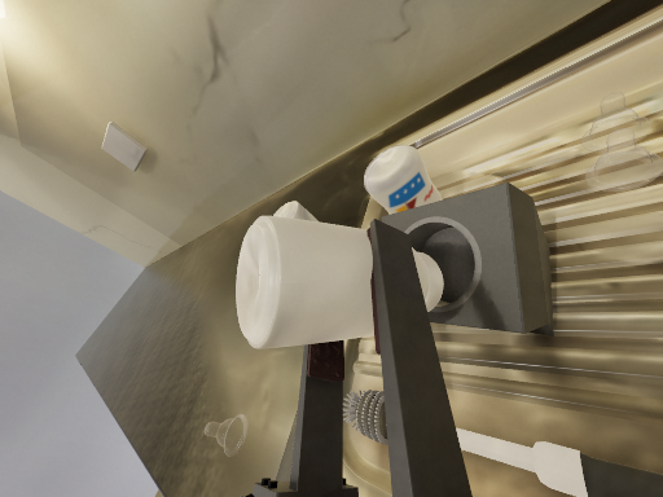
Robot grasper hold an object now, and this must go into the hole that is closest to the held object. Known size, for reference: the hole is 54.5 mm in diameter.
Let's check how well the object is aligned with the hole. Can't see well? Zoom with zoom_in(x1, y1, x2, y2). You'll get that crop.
zoom_in(190, 50, 550, 410)
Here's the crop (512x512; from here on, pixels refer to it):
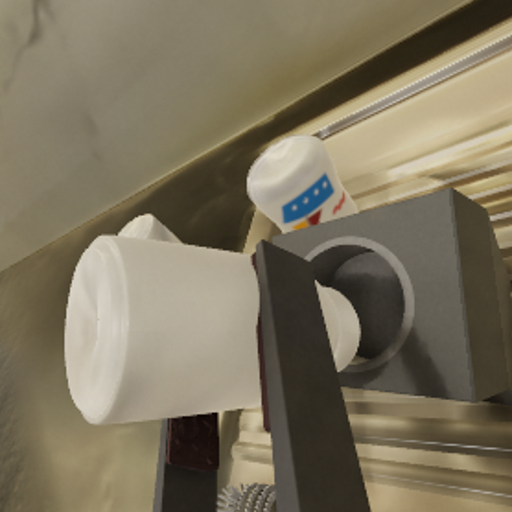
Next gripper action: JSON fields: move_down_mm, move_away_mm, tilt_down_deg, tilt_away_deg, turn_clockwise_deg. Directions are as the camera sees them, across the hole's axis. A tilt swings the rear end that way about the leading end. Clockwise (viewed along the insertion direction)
{"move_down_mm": -11.9, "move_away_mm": 0.8, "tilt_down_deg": 1, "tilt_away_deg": -5, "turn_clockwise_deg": 0}
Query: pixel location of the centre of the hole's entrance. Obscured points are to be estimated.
[342, 303]
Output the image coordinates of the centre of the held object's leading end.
[322, 330]
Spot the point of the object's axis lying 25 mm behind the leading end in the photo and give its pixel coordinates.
[280, 329]
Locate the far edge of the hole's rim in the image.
[293, 304]
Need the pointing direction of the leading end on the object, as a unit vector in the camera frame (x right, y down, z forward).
[0.84, 0.08, 0.54]
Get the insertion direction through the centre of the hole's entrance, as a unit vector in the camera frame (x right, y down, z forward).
[0.79, 0.07, 0.61]
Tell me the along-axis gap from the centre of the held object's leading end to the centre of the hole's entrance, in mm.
16.9 mm
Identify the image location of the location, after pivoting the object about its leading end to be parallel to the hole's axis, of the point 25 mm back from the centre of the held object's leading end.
[284, 331]
